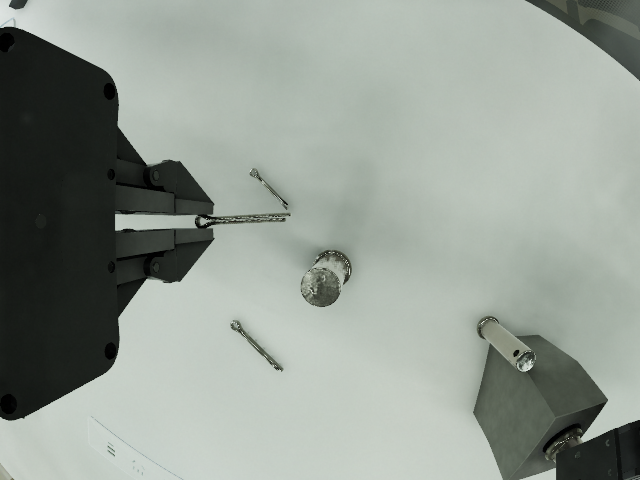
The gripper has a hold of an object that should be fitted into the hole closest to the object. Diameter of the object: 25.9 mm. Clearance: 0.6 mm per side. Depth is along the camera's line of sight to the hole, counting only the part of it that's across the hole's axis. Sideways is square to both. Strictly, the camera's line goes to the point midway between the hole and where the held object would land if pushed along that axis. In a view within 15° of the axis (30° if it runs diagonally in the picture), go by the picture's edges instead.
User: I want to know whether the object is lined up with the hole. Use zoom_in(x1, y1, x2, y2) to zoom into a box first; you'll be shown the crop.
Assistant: zoom_in(500, 370, 600, 470)
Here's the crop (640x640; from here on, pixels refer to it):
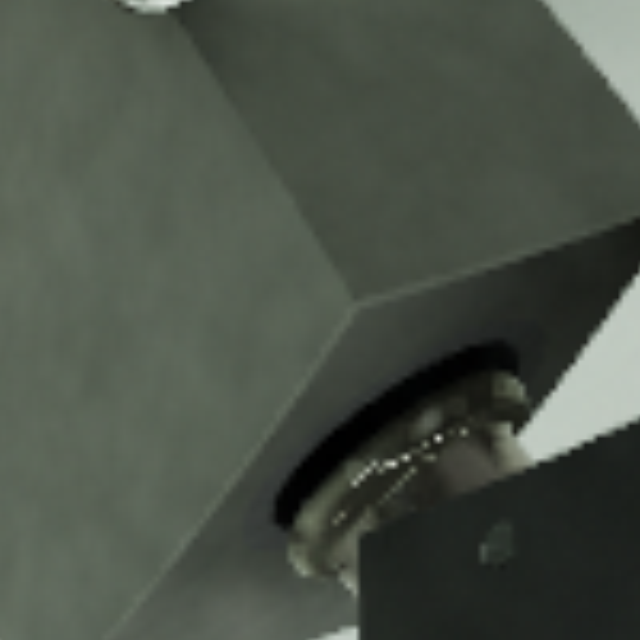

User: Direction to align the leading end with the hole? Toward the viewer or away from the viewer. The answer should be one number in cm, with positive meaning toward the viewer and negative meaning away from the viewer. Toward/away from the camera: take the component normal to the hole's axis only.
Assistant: 0.05

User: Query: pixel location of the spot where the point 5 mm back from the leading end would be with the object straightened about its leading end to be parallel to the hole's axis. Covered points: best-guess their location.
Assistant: (419, 500)

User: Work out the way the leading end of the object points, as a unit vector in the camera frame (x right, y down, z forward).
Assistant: [-0.04, -0.33, 0.94]

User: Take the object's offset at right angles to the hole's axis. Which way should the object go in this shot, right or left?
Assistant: It should go right.

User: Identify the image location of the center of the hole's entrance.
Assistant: (398, 440)

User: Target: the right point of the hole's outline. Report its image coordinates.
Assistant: (518, 352)

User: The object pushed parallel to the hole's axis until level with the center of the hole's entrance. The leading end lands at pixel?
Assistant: (390, 448)

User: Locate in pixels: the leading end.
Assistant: (397, 460)
